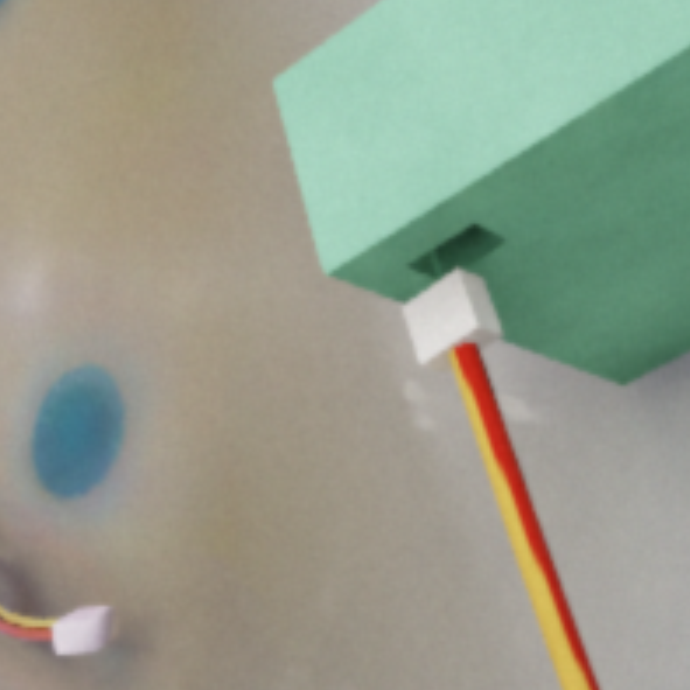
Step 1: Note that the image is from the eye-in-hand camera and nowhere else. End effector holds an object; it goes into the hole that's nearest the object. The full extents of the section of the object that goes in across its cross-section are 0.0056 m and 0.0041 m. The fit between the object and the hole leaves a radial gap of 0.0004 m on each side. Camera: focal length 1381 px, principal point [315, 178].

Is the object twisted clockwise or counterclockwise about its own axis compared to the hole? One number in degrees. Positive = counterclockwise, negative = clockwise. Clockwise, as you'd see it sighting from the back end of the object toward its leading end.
3

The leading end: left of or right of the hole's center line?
Left

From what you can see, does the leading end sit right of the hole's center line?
No

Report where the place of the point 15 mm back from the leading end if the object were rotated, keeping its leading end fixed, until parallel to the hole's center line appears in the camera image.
[504, 481]

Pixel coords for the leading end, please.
[444, 291]

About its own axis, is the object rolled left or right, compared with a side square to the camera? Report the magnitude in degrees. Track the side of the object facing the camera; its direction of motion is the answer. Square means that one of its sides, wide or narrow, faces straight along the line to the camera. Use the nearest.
33° left

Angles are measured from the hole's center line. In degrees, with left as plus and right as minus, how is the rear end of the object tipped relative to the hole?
+2°

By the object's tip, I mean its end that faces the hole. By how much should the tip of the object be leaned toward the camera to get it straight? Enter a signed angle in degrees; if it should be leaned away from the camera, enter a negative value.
7°

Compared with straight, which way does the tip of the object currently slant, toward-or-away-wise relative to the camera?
Away from the camera

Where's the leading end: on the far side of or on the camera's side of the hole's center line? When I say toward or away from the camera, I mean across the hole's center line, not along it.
Far side

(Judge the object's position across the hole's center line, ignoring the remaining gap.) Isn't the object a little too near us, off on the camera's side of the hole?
No

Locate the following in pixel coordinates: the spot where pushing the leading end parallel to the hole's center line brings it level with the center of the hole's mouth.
[439, 276]

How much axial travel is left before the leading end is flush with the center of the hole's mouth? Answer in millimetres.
1.4 mm

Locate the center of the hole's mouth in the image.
[458, 253]
